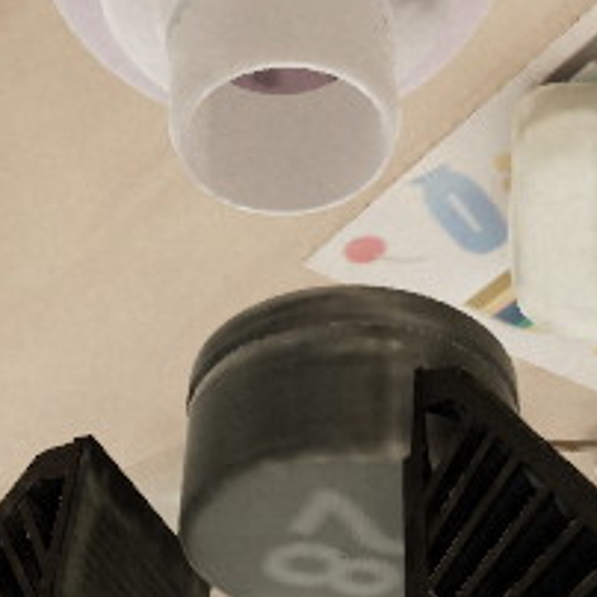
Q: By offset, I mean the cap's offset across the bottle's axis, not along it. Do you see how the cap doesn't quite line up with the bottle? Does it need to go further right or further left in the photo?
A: It needs to go further left.
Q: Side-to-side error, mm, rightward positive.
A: 5 mm
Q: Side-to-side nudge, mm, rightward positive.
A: -5 mm
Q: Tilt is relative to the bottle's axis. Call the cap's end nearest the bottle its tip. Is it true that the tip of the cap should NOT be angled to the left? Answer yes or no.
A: no
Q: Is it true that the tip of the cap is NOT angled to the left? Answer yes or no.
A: yes
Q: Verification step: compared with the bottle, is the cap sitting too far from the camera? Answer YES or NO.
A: YES
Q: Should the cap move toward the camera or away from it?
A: toward
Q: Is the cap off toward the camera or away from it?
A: away
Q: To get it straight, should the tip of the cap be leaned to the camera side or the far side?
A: Lean it 4° to the camera side.
